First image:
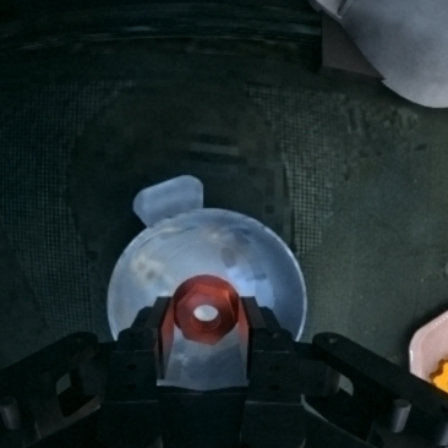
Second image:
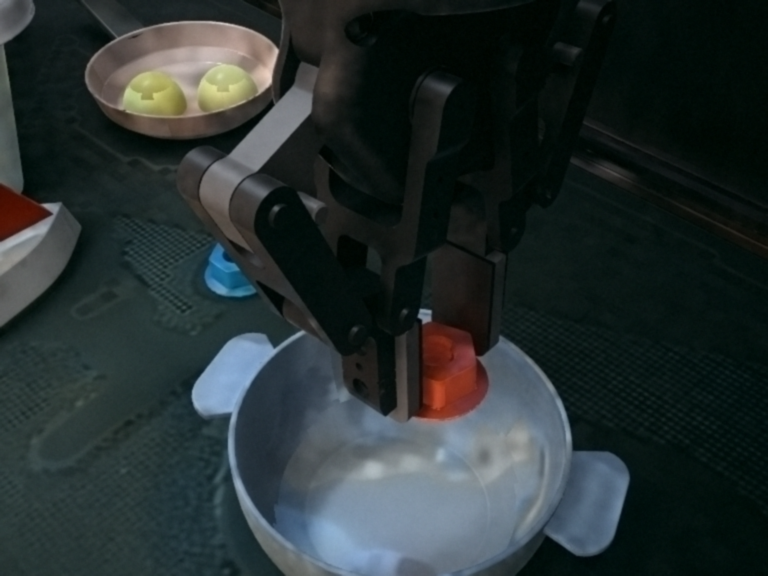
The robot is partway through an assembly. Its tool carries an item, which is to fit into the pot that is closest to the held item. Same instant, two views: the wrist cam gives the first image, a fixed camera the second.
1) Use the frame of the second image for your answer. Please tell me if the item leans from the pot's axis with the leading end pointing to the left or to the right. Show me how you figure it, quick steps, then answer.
Leading end at [434, 381]
10 mm back along its center line: [434, 357]
If it were straight, that would be at [436, 359]
The difference has a component of 1.3 px to the left
At about 3.33 px/mm, that's 1.3 / 3.33 = 0.4 mm
Its back end leans asin(0.4 / 10) = 2° that way, so its leading end points to the right
So: right
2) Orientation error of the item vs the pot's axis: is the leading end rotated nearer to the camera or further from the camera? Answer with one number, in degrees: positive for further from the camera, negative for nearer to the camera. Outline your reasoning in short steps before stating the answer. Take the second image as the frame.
If it were straight, the item would be seen about 41° from end-on
It's seen about 45° from end-on
Its back end leans 45 - 41 = 4° further from the camera, so its leading end points nearer to the camera
So: -4
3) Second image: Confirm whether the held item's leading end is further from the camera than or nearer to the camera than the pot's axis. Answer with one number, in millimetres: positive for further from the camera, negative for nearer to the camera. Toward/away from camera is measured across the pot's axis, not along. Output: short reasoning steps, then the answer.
The second image: leading end at [434, 381], pot at [400, 425]
The first image: leading end at [205, 308], pot at [207, 311]
Let g be the gap along the axis, d the offset away from the second image's camera, and s the offset to the right in the second image
s ≈ 10.1 mm
In the second image it looks 13.9 mm out along the axis: 0.62 g + 0.79 d - 0.02 s = 13.9
In the first image it looks -0.6 mm across the axis (right is positive): -0.82 d - 0.57 s = -0.6
Solving: g = 30.8 mm, d = -6.3 mm
So: -6.3
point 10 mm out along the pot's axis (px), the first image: [207, 317]
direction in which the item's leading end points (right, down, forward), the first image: [0.03, -0.18, 0.98]
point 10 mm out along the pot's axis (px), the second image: [400, 406]
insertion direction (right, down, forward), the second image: [-0.01, 0.73, 0.68]
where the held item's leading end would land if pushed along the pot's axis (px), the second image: [429, 442]
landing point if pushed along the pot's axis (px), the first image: [205, 291]
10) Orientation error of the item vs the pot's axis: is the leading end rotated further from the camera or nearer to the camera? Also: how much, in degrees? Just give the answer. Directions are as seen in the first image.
4° nearer
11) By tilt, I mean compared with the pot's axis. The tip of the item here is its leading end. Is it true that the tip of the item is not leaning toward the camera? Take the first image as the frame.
No
